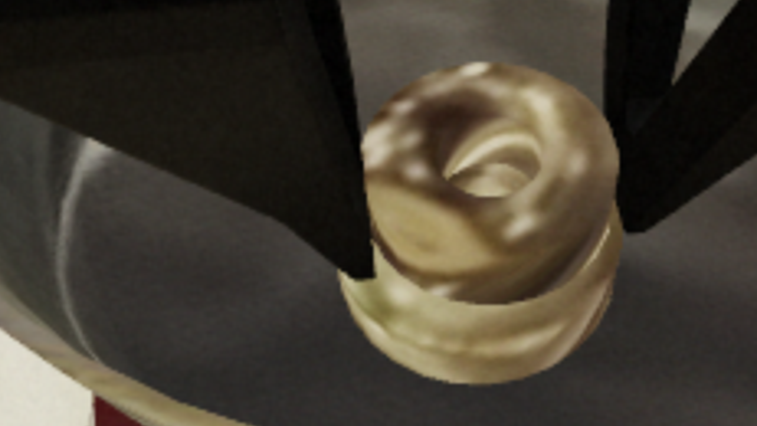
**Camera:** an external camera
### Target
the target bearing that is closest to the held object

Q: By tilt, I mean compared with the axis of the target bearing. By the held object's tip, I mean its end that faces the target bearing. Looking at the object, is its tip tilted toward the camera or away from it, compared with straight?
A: toward
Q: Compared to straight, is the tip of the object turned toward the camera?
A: Yes
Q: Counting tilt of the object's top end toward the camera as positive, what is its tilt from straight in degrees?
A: -2°
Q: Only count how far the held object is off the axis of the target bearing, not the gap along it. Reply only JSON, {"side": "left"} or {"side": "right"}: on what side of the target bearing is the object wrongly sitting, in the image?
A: {"side": "right"}
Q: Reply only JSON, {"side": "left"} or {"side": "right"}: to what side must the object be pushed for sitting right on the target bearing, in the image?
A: {"side": "left"}
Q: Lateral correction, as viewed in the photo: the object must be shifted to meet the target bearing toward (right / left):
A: Left
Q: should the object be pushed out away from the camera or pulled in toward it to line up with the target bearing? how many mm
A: pulled in toward the camera, 3 mm
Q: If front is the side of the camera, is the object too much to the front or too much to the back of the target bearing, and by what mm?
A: Too much to the back, 3 mm.
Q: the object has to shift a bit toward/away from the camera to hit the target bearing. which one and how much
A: toward, 3 mm
